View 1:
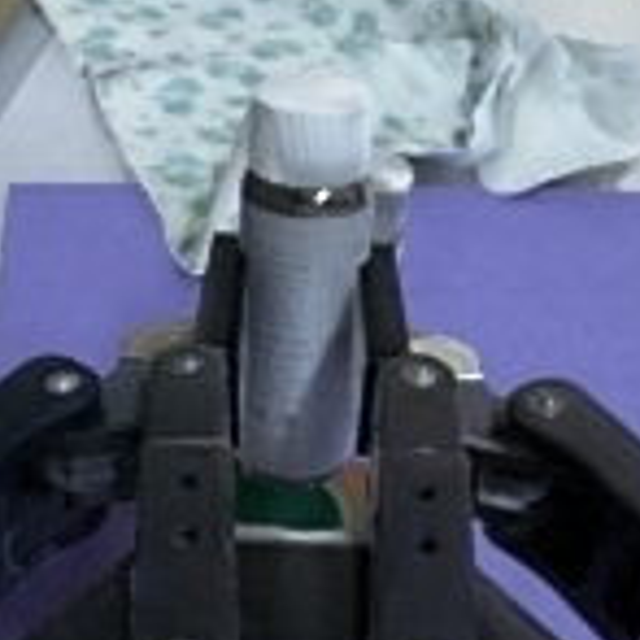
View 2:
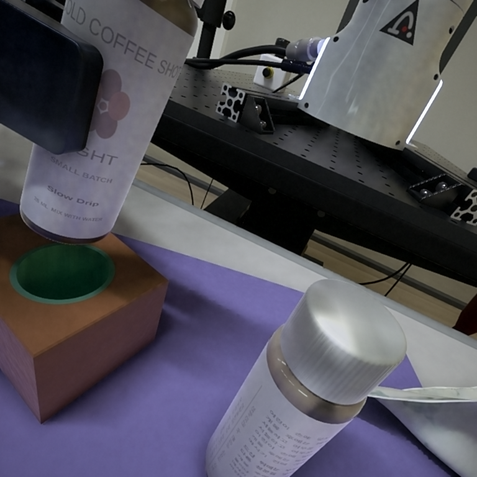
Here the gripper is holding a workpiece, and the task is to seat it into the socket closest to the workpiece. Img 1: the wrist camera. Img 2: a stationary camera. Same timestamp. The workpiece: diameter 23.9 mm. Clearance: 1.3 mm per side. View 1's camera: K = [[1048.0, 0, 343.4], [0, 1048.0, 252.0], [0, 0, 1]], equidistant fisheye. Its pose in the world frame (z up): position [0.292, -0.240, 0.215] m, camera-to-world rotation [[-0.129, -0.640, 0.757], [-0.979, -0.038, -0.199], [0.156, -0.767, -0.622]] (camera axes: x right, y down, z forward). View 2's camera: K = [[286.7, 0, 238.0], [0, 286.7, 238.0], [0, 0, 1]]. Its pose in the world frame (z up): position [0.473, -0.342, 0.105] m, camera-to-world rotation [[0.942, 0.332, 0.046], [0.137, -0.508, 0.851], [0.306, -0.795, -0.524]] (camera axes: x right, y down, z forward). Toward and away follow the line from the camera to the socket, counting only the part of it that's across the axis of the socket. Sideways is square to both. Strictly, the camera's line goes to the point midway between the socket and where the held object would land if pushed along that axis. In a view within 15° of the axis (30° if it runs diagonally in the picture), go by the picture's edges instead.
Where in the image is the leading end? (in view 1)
[293, 456]

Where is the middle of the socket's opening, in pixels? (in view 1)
[282, 515]

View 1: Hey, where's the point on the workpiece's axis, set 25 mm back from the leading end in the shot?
[298, 353]

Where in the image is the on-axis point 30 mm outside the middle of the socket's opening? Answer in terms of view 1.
[300, 427]

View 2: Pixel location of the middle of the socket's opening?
[66, 269]

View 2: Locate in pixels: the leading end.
[68, 220]

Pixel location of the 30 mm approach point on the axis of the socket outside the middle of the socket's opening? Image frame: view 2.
[65, 189]

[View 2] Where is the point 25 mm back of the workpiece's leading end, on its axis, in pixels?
[92, 146]

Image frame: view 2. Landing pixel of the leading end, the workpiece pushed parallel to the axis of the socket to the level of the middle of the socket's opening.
[68, 270]

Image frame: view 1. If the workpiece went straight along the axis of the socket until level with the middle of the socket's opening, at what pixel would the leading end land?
[282, 513]

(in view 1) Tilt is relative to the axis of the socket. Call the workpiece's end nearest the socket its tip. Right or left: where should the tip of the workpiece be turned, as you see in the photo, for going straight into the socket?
left

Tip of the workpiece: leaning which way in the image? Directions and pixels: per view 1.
Right

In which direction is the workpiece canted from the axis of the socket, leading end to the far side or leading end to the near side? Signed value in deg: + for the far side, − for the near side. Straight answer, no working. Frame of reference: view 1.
-12

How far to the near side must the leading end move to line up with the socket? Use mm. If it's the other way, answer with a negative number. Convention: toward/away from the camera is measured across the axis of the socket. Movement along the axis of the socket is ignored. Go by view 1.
1

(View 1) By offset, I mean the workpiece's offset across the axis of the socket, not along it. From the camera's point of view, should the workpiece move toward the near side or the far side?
Toward the near side.

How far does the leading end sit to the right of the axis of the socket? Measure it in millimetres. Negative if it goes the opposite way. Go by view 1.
0

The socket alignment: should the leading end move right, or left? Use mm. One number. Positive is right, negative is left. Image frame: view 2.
-1

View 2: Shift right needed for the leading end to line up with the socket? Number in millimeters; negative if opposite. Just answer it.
-1
